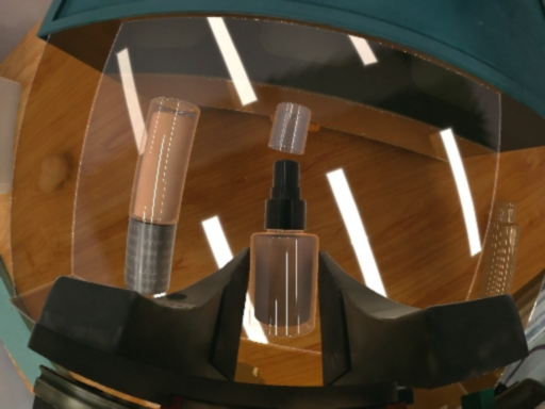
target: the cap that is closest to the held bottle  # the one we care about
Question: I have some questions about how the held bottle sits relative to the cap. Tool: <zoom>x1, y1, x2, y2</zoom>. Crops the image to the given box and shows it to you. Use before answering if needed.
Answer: <zoom>200, 90, 370, 260</zoom>
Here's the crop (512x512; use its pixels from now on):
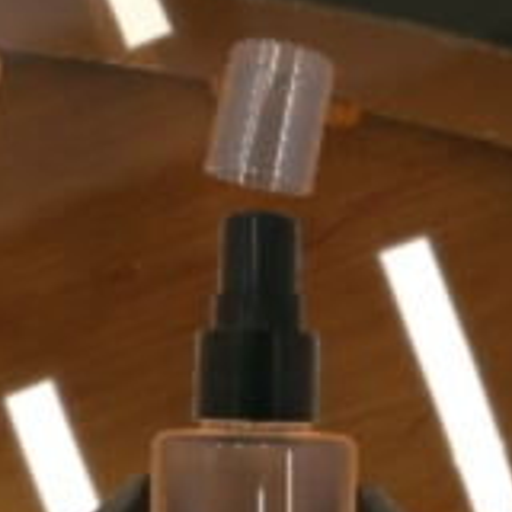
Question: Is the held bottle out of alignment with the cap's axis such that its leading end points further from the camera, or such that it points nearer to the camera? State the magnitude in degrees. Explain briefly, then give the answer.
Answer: If it were straight, the held bottle would be seen about 85° from end-on
It's seen about 75° from end-on
Its back end leans 85 - 75 = 10° nearer to the camera, so its leading end points further from the camera
=> 10° further
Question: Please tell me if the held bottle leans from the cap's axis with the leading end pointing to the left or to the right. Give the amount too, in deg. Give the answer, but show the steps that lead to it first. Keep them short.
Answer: Leading end at (259, 220)
50 mm back along its center line: (253, 490)
If it were straight, that would be at (205, 478)
The difference has a component of 48.2 px to the right
At about 5.37 px/mm, that's 48.2 / 5.37 = 9.0 mm
Its back end leans asin(9.0 / 50) = 10° that way, so its leading end points to the left
=> 10° left
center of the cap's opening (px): (257, 181)
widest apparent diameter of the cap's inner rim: 98 px
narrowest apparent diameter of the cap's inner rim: 14 px
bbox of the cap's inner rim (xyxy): [209, 168, 305, 193]
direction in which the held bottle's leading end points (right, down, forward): [0.03, -0.99, 0.11]
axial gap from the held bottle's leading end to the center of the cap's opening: 6.2 mm
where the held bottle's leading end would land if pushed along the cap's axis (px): (266, 188)
